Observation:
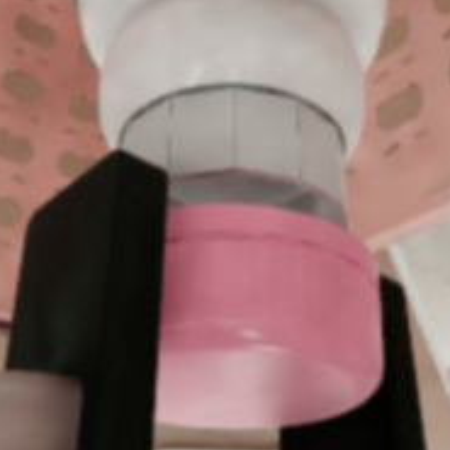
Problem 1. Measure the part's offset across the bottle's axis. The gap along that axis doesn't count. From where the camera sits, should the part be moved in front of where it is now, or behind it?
behind
